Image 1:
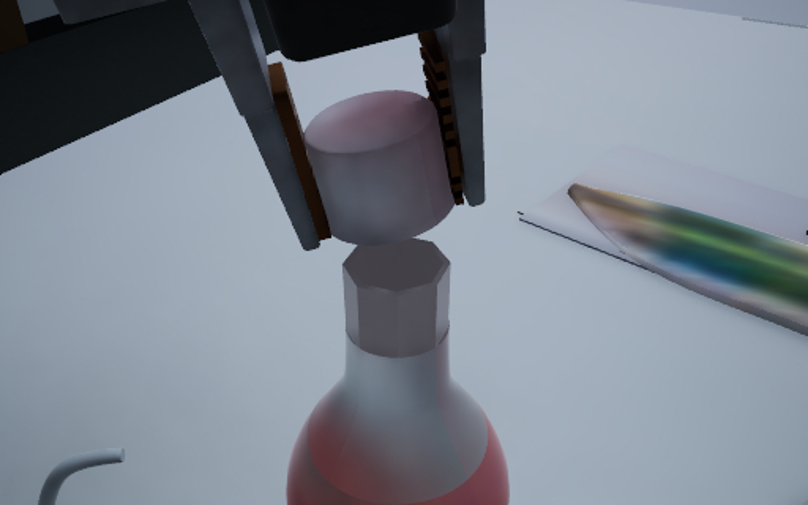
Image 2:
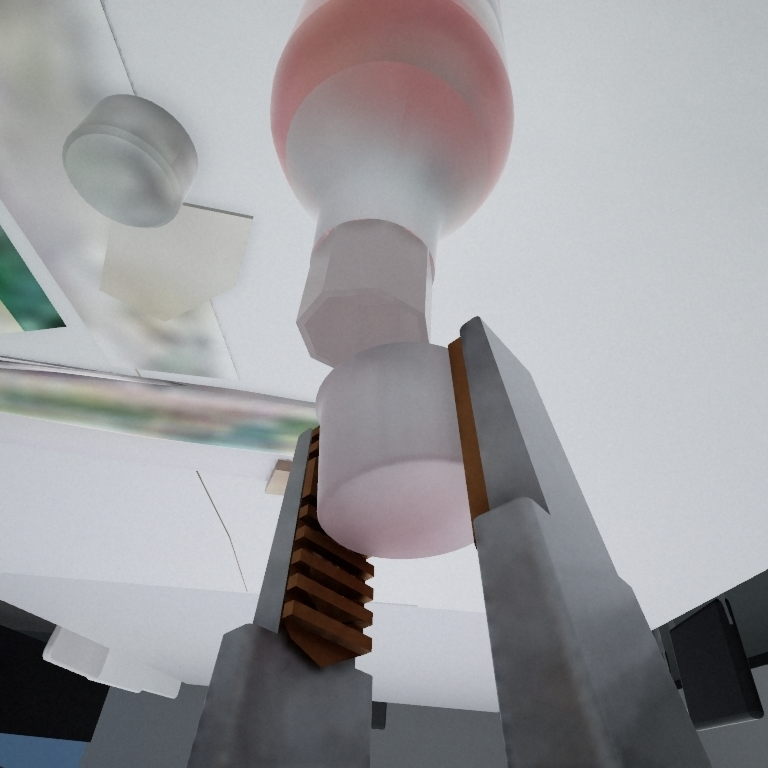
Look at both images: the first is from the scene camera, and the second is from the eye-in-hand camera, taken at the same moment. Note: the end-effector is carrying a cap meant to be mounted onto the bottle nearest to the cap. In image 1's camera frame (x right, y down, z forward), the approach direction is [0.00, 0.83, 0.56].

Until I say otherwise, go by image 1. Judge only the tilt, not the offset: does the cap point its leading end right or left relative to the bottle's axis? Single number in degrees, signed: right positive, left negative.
11

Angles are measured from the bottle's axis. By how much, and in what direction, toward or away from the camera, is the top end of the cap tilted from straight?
2° toward the camera

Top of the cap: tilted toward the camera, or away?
Toward

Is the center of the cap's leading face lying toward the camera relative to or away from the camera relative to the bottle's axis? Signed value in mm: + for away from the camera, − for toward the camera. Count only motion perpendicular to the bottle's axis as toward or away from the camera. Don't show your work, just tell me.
12

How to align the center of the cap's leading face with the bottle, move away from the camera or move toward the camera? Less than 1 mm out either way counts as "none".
Toward
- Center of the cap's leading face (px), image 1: (388, 205)
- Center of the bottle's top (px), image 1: (396, 263)
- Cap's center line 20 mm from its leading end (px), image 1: (370, 128)
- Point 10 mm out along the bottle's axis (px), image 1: (396, 225)
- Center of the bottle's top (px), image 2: (363, 336)
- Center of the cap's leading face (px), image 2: (402, 407)
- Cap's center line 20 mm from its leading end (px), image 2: (413, 503)
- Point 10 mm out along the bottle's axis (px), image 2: (357, 381)
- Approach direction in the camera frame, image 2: [0.08, -0.79, 0.60]
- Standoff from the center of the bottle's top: 8 mm
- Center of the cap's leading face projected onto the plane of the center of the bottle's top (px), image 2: (404, 371)
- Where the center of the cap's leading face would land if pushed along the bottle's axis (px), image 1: (389, 235)

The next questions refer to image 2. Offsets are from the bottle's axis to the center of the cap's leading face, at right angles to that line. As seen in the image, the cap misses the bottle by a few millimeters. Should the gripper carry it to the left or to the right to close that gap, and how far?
To the left, 8 mm

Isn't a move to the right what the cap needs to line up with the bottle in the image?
No
